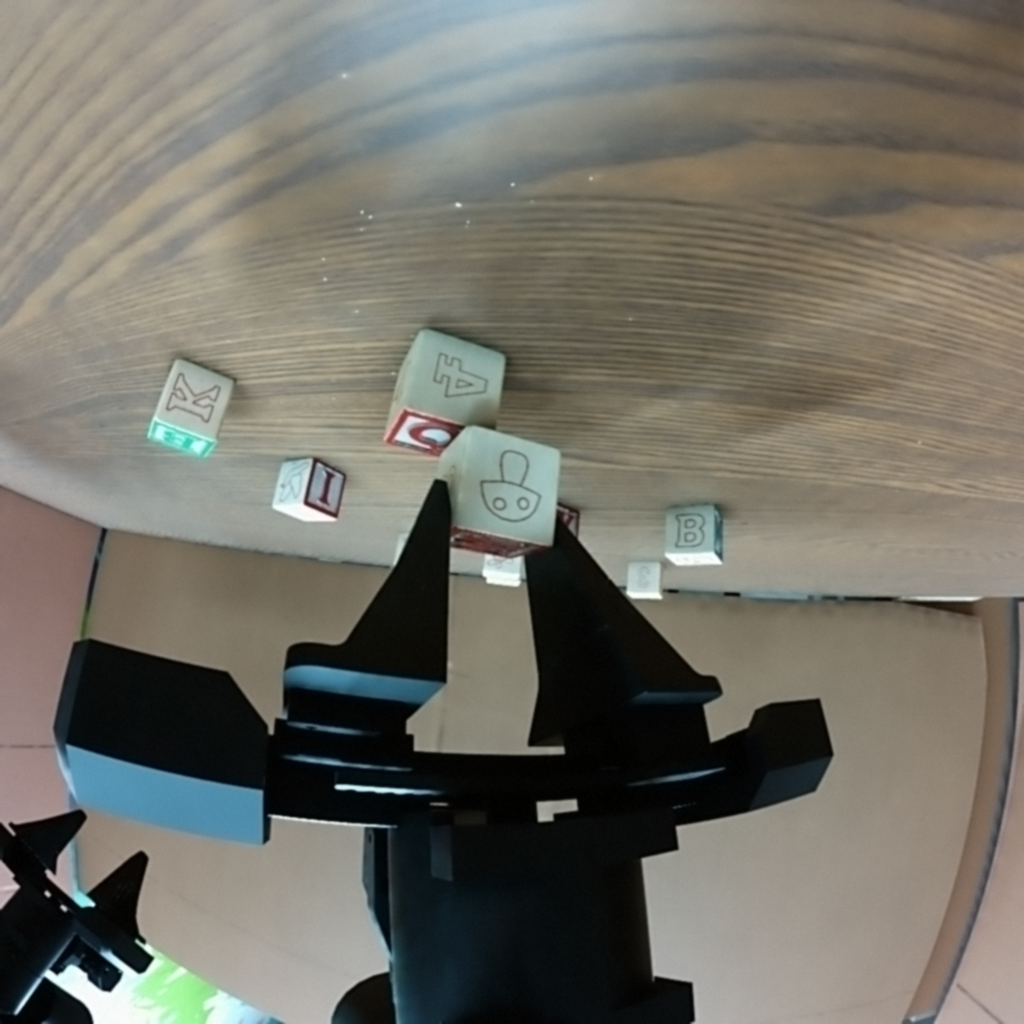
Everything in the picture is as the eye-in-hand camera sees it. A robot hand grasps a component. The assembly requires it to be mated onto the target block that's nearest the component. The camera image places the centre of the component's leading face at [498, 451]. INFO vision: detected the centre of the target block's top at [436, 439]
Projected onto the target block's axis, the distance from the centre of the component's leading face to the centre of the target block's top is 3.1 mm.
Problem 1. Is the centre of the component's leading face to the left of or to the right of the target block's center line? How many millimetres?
Right, 20.1 mm

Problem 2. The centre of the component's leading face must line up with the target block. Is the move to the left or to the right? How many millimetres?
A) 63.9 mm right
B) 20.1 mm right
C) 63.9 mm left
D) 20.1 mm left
D

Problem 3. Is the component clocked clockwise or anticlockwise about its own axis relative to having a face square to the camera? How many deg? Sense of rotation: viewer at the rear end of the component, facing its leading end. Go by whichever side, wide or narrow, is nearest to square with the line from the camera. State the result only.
Clockwise, 20°

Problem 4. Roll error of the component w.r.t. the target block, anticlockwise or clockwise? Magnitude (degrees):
Anticlockwise, 1°

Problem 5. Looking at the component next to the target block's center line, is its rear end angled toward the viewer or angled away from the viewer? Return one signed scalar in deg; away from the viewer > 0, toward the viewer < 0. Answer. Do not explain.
1

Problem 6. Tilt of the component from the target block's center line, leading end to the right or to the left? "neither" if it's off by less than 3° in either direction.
neither

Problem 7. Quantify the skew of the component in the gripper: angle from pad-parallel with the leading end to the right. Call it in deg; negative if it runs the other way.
0

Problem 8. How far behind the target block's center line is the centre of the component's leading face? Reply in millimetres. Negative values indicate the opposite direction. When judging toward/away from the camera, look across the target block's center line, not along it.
-4.7

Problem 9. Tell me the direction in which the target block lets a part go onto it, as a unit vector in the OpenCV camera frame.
[0.11, -0.95, 0.28]

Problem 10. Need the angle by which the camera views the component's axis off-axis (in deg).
68°

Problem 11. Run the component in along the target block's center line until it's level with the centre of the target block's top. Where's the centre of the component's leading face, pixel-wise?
[499, 442]

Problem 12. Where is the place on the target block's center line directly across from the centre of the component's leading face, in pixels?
[434, 447]

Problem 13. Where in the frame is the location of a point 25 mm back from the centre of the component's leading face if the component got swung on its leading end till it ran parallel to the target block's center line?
[488, 529]
